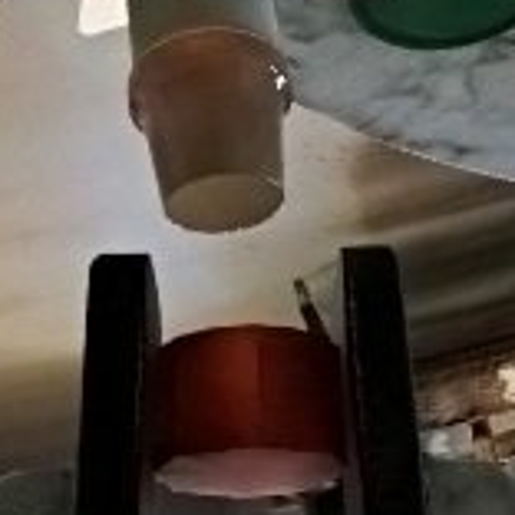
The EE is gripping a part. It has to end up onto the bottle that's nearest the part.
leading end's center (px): (246, 362)
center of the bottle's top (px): (224, 205)
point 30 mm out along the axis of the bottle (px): (247, 398)
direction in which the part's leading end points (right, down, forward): [0.00, -0.82, 0.58]
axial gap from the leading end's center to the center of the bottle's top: 29 mm
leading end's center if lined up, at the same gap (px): (246, 390)
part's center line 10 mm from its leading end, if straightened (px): (255, 438)
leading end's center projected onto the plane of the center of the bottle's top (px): (222, 167)

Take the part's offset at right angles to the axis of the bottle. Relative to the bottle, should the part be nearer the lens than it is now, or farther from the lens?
Farther

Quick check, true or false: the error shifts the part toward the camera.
True

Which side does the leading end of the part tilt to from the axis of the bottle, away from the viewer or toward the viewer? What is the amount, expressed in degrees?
away, 1 deg

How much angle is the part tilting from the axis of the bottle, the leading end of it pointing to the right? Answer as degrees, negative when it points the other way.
5
